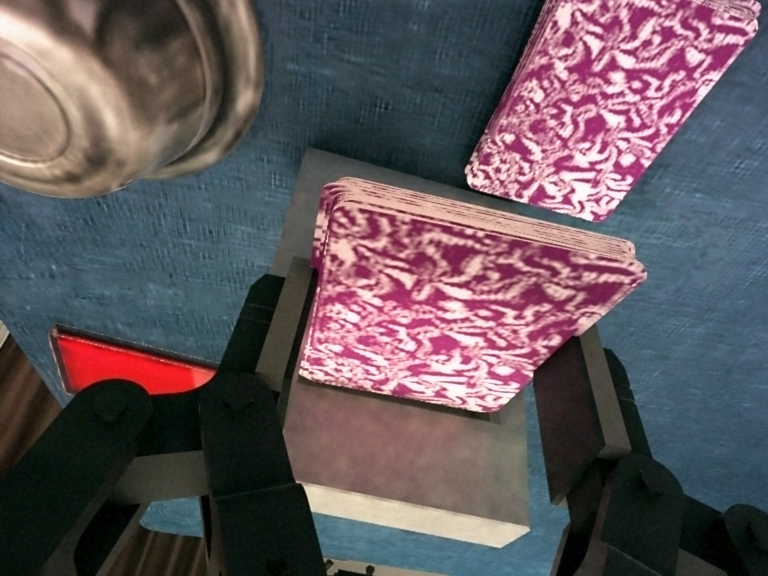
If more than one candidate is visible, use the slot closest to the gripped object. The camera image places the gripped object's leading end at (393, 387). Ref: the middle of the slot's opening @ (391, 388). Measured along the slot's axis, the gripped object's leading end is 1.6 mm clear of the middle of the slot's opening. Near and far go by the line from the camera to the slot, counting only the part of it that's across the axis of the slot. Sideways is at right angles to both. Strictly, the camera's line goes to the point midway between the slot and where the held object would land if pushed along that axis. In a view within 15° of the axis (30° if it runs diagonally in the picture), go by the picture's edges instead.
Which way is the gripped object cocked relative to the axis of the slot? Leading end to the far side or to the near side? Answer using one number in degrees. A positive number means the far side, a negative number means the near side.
9
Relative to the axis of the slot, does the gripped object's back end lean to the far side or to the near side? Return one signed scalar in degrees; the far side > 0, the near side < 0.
-9
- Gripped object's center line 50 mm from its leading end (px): (435, 316)
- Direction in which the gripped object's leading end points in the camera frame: [-0.18, 0.47, 0.86]
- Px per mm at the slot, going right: 3.3
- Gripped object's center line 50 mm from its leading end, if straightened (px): (450, 294)
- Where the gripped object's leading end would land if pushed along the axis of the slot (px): (392, 389)
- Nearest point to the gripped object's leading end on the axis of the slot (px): (392, 385)
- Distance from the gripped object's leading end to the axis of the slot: 1 mm
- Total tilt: 9°
